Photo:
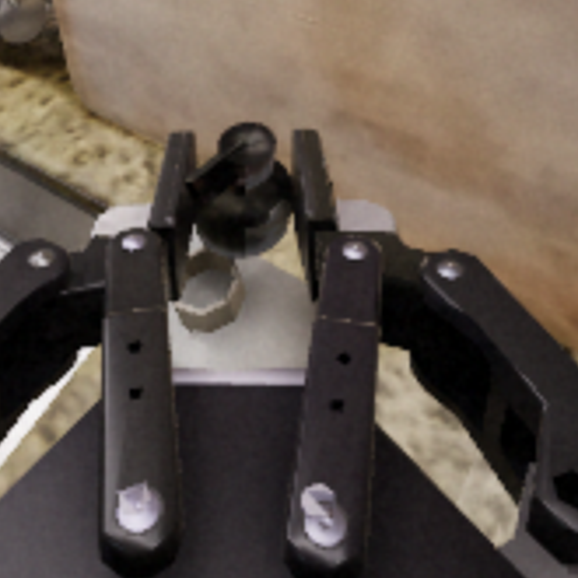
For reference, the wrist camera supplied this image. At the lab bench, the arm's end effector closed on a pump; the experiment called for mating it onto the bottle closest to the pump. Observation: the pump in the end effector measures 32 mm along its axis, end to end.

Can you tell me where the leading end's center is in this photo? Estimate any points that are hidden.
(242, 219)

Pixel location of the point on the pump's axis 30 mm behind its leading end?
(247, 143)

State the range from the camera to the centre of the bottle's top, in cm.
20.9 cm

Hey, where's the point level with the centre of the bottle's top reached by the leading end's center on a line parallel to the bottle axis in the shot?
(246, 232)

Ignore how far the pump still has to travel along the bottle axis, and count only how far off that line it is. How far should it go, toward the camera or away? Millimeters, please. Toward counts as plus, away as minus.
+9 mm

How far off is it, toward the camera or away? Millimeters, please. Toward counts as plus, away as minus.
-9 mm

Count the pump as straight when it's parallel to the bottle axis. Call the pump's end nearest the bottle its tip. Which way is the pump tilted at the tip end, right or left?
Left

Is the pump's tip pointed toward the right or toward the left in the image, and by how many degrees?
Toward the left, 11°

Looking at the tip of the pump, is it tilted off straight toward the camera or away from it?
Away

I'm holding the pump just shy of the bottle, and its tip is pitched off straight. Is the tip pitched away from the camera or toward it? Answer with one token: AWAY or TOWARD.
AWAY
